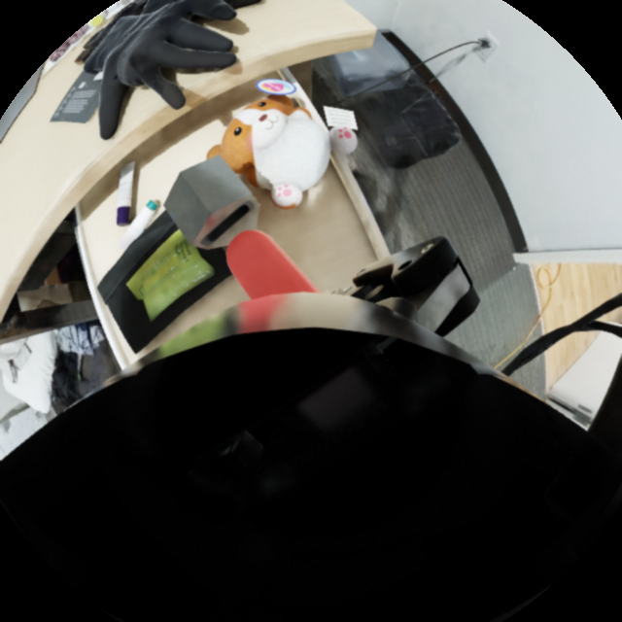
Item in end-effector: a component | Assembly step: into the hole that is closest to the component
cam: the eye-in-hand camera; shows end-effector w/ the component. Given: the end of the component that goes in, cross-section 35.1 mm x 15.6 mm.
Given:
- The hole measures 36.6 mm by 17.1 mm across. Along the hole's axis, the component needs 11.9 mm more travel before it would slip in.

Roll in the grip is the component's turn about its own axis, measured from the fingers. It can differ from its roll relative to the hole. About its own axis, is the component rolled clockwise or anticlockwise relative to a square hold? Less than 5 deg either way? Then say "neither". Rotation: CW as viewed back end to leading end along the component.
anticlockwise
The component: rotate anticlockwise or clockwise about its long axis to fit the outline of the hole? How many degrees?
clockwise, 14.9 deg
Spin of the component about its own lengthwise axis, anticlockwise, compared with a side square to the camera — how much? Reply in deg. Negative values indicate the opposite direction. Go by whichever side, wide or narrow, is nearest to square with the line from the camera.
22.5
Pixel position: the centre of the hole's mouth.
(227, 223)
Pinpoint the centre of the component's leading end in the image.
(237, 237)
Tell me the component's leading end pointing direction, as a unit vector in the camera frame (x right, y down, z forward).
[-0.62, -0.78, -0.12]
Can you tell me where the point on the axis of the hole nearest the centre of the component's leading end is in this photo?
(237, 236)
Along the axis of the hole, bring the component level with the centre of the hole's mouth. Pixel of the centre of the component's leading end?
(227, 225)
